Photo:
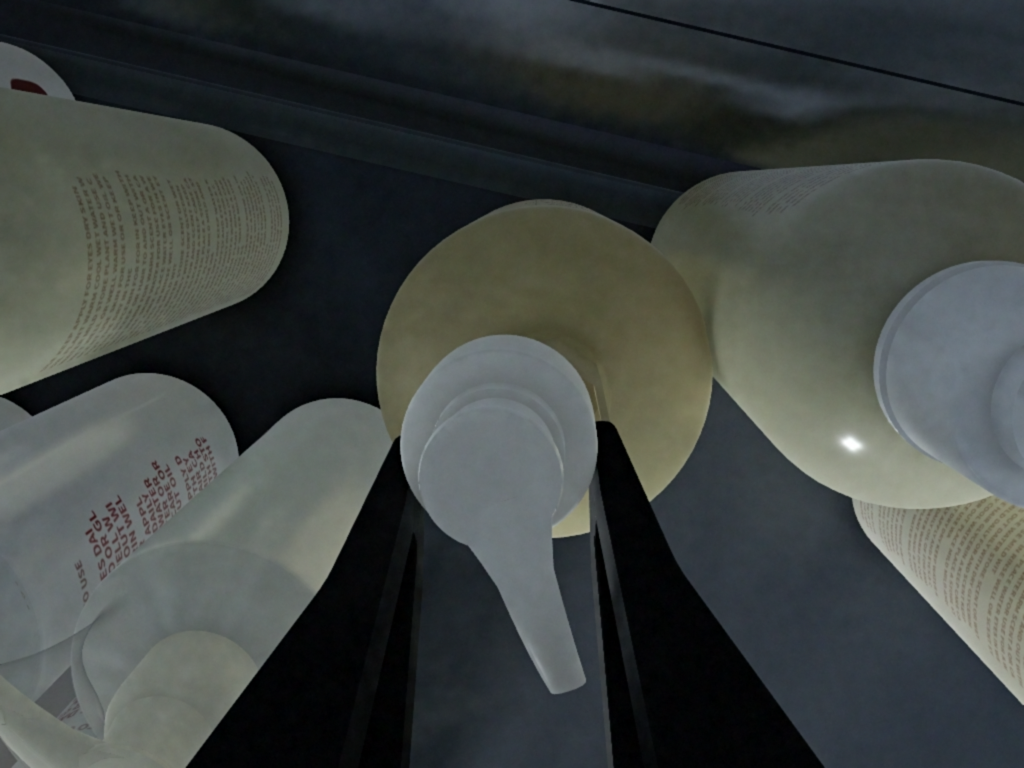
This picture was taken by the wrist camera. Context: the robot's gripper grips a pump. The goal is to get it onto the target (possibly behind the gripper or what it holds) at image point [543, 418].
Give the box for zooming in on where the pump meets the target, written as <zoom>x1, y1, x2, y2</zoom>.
<zoom>350, 230, 720, 600</zoom>
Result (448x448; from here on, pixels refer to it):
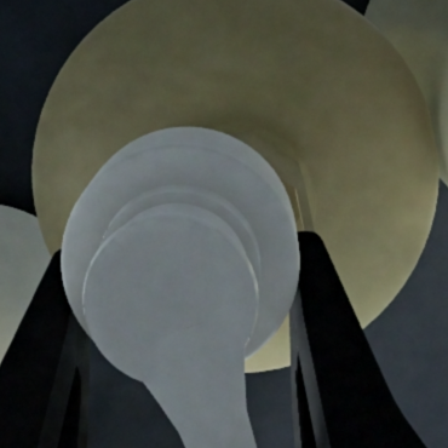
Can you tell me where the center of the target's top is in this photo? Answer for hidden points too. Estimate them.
(234, 228)
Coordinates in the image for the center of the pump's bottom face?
(187, 233)
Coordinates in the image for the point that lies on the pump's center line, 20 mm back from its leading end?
(179, 263)
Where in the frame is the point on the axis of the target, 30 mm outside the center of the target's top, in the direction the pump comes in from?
(234, 290)
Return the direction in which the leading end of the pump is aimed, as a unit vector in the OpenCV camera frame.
[0.04, -0.14, 0.99]
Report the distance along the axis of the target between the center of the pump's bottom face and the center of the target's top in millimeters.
Unclear from nearly end-on: roughly 4 to 21 mm. A side view would help.
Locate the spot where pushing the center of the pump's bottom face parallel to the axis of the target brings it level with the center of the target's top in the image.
(190, 217)
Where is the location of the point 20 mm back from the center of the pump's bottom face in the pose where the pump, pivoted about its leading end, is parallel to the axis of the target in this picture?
(180, 275)
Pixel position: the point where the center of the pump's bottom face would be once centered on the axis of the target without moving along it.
(234, 246)
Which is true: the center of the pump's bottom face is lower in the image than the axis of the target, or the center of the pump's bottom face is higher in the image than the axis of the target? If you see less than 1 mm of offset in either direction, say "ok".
Higher
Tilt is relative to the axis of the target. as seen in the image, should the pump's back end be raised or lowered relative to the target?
it should be lowered.
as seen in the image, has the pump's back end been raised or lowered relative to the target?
it's been raised.
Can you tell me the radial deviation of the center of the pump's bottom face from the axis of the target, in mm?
6.7
